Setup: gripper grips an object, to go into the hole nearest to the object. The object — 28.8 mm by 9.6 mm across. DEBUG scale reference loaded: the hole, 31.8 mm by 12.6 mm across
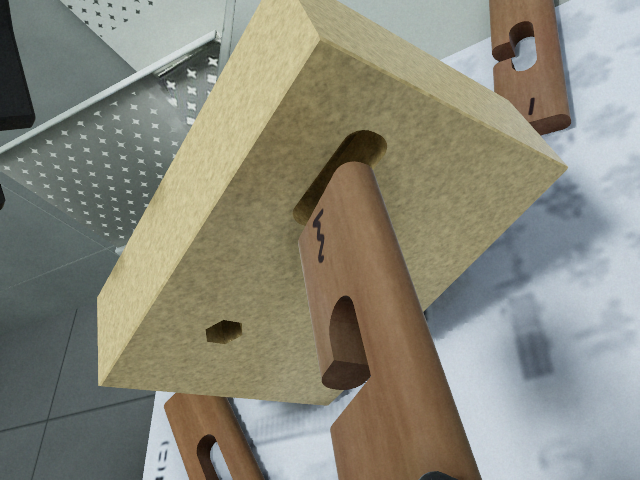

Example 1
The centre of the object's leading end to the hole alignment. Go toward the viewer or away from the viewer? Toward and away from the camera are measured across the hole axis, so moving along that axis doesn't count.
Away
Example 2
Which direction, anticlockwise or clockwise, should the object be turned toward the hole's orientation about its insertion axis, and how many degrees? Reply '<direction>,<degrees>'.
clockwise,9.4
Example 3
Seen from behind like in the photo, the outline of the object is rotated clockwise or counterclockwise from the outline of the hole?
counterclockwise
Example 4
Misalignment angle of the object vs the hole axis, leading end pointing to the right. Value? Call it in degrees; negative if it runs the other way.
5.9
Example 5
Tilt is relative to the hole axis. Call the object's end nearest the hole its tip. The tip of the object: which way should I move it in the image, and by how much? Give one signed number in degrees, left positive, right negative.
5.9°
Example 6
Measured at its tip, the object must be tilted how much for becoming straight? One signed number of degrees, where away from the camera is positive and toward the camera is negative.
-4.9°
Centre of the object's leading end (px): (334, 210)
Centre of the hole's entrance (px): (338, 181)
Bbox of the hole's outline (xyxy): [292, 130, 387, 227]
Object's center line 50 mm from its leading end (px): (381, 397)
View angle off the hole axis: 43.6°
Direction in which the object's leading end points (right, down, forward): [-0.14, -0.68, 0.72]
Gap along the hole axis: 11 mm
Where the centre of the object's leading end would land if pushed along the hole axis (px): (321, 180)
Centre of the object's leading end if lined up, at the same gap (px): (352, 212)
